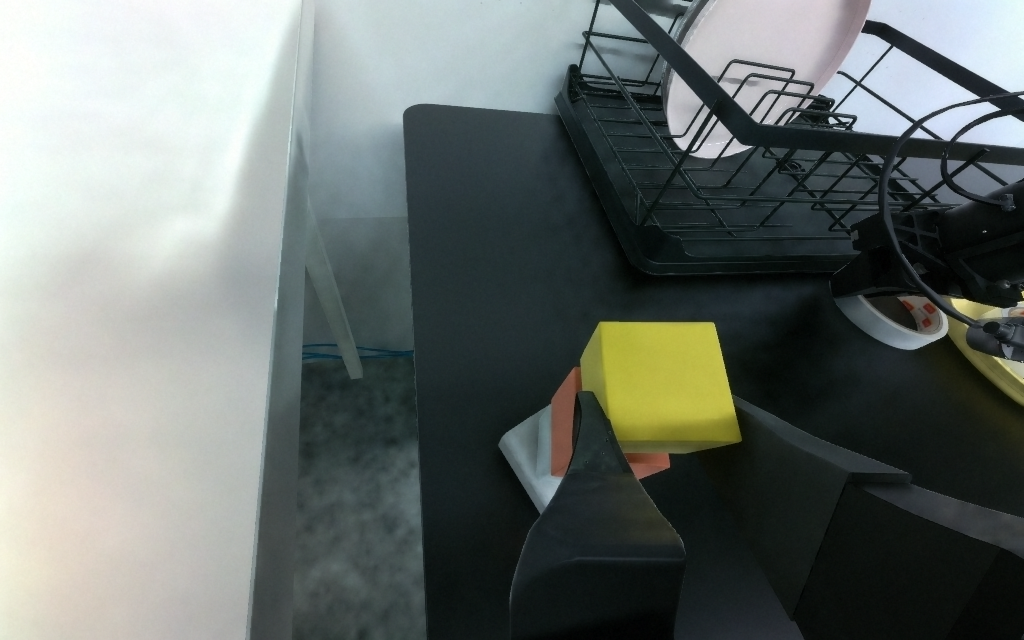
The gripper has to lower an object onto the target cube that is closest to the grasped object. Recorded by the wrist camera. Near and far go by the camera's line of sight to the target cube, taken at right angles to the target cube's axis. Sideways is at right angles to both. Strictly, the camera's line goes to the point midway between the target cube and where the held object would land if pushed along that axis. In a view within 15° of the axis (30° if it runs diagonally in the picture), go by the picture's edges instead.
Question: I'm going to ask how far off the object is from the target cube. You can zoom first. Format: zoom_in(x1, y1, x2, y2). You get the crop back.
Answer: zoom_in(490, 330, 710, 550)
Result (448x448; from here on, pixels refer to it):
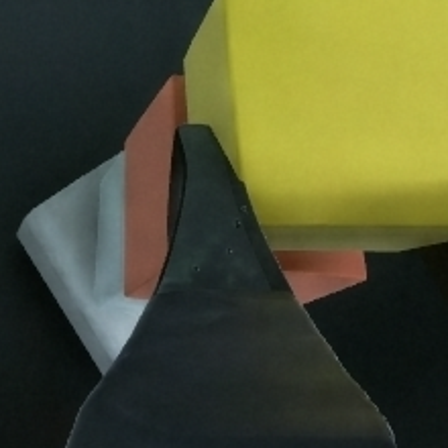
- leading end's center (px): (285, 149)
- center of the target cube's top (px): (265, 170)
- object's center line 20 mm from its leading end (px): (321, 121)
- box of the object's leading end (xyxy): [182, 58, 400, 251]
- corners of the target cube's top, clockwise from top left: (171, 72), (339, 95), (371, 281), (178, 259)
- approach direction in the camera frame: [-0.17, 0.55, 0.82]
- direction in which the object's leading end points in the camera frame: [0.02, 0.42, 0.91]
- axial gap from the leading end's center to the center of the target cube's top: 6.3 mm
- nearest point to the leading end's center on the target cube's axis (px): (280, 158)
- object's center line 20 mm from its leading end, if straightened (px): (341, 103)
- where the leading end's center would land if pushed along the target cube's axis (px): (270, 161)
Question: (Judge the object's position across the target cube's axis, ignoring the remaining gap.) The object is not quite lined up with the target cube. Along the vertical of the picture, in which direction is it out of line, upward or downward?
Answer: Upward
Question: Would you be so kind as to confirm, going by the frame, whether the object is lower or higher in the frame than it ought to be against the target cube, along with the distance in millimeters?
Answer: Higher, 0.7 mm
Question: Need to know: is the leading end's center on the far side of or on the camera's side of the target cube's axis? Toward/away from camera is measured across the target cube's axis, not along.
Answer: far side
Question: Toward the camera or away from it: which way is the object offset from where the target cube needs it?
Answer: Away
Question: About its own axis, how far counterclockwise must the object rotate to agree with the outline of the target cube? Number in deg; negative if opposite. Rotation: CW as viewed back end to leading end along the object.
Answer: -3.8
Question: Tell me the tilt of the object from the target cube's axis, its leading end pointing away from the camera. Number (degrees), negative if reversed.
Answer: 14.0
